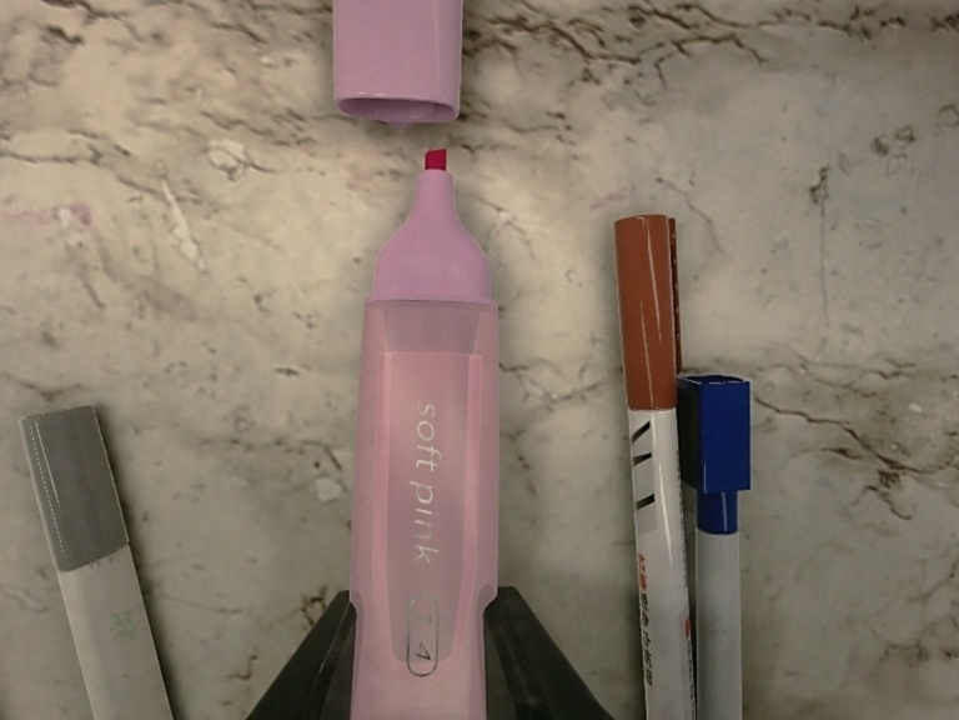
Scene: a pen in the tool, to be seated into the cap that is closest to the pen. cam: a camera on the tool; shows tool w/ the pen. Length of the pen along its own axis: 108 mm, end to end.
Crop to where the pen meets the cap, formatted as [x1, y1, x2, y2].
[200, 10, 550, 360]
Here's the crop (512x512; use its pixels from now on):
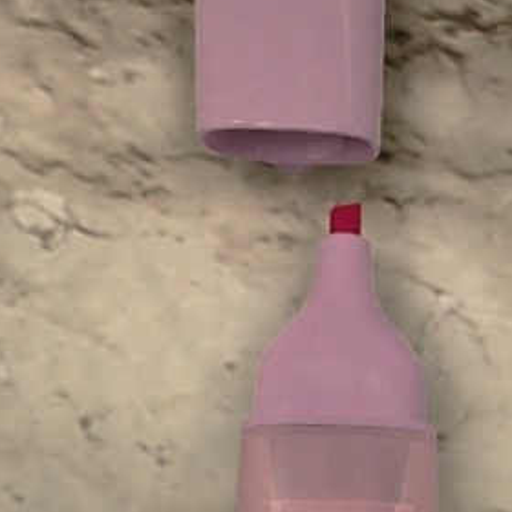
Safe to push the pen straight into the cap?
No. Swing the pen's tail end 12° further from the camera, pivoting on its leading end. Move the pen 7 mm to the left and 2 mm further from the camera. Then push it straight in.
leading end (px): (346, 202)
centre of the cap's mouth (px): (290, 147)
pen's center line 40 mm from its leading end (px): (338, 502)
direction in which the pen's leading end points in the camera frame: [0.02, -1.00, 0.10]
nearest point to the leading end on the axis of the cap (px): (290, 203)
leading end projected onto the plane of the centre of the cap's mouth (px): (347, 145)
